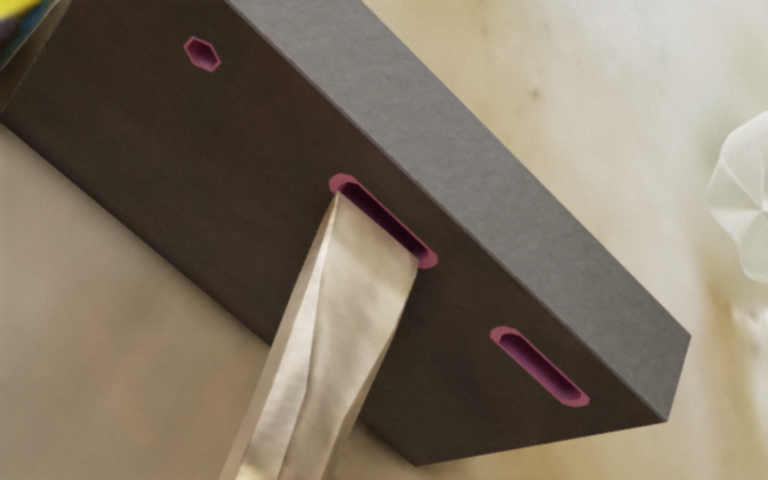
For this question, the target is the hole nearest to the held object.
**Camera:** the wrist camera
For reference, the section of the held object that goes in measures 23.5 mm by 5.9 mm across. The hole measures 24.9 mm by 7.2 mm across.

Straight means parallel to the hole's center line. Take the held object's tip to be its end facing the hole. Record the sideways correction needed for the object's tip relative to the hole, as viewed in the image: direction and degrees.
Right, 6°
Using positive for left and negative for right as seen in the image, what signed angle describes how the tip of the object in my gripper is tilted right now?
6°
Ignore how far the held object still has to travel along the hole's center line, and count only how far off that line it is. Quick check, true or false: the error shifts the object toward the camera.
True
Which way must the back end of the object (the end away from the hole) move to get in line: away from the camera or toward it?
Away from the camera
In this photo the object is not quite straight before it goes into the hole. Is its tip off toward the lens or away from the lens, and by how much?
Away from the lens, 11°
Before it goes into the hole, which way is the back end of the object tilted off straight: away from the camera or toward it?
The back end is tilted 11° toward the camera.
